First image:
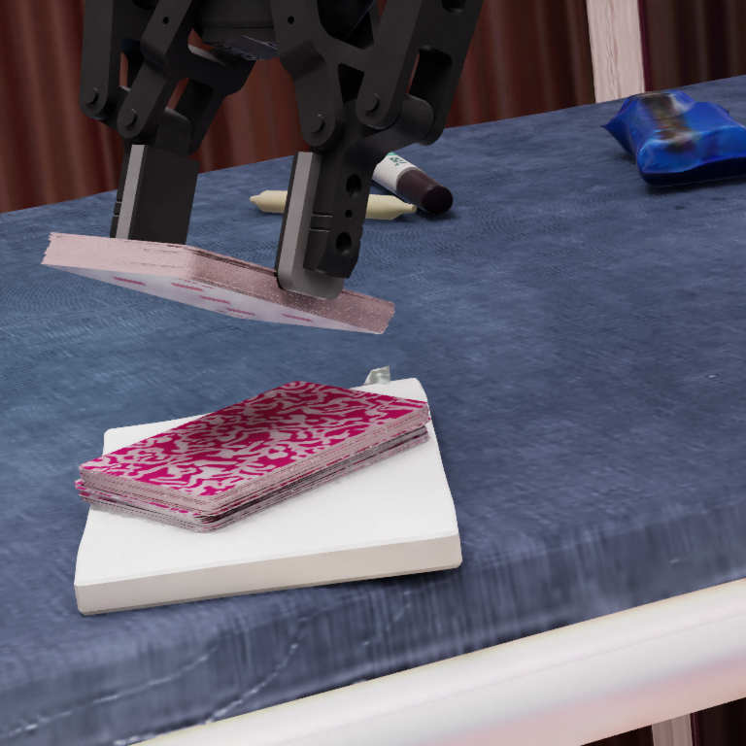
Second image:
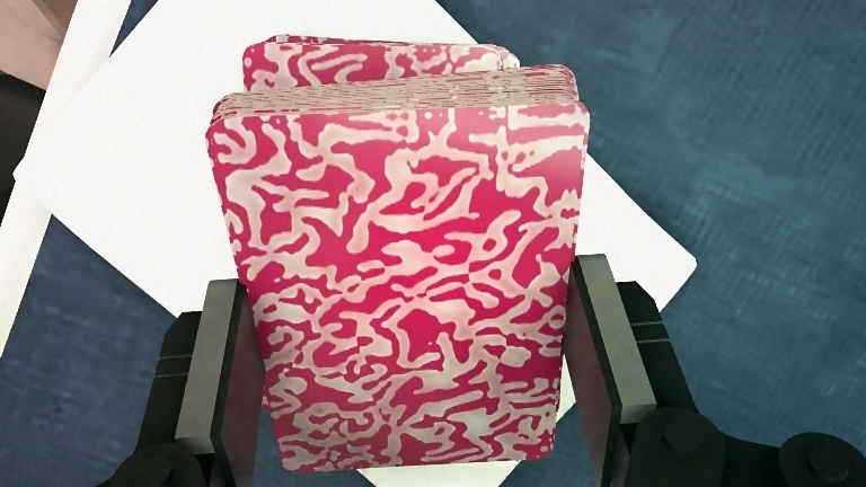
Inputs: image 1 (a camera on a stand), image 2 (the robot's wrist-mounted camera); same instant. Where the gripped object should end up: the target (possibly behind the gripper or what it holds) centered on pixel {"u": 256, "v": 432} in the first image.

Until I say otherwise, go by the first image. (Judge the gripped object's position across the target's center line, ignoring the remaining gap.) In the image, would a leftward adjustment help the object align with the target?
No
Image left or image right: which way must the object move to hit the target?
Image right
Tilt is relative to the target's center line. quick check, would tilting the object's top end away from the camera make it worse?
yes
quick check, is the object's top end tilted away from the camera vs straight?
yes
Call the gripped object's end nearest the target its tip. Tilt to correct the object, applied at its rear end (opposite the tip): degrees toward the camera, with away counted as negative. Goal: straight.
17.5°
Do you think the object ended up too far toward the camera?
No
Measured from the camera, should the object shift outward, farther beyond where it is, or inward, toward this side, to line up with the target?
Inward
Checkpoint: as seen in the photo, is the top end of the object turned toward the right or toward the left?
right
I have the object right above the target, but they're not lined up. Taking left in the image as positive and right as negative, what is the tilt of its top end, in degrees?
-18.0°
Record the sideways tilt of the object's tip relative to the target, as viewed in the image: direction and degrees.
Left, 18.0°
